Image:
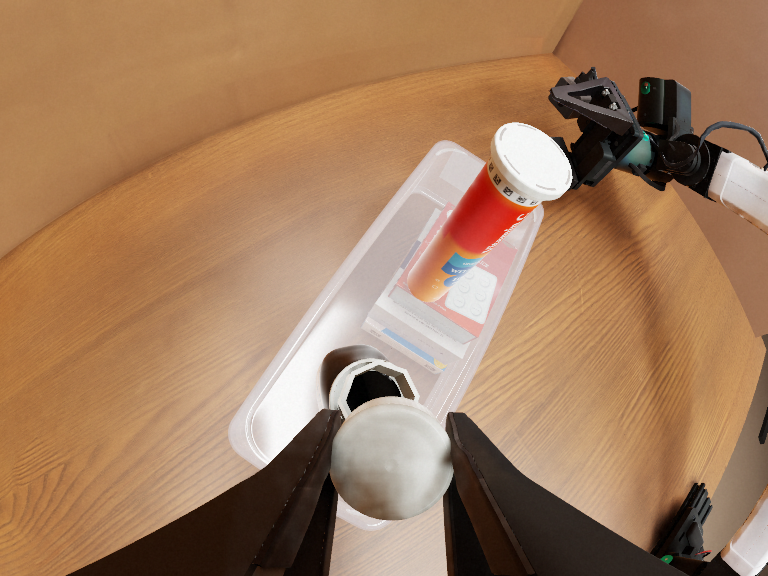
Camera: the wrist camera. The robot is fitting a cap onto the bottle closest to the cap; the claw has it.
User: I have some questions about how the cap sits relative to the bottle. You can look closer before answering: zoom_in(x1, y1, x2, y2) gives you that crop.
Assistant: zoom_in(280, 286, 570, 576)
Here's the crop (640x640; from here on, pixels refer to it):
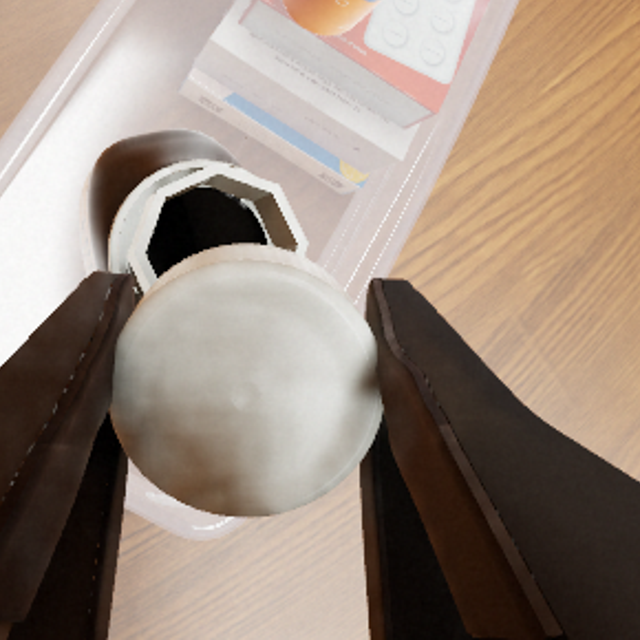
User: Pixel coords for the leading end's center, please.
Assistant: [246, 363]
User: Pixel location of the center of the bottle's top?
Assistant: [223, 249]
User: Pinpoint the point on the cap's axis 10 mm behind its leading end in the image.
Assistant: [246, 383]
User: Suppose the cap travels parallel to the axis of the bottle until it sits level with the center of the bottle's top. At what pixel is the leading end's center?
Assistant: [224, 354]
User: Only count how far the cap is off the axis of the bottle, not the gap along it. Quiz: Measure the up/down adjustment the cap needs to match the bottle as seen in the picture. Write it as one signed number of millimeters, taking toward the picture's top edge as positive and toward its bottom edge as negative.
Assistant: +14.8 mm
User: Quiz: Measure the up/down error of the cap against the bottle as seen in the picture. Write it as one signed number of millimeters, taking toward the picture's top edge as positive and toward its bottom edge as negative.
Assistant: -14.8 mm
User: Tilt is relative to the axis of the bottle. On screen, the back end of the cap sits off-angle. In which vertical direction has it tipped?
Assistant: Down
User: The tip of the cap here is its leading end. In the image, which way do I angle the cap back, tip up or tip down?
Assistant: Tip down
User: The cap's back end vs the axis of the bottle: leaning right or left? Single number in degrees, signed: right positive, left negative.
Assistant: -13
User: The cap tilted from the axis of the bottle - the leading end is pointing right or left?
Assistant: right
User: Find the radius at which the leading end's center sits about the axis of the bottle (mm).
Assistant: 14.8
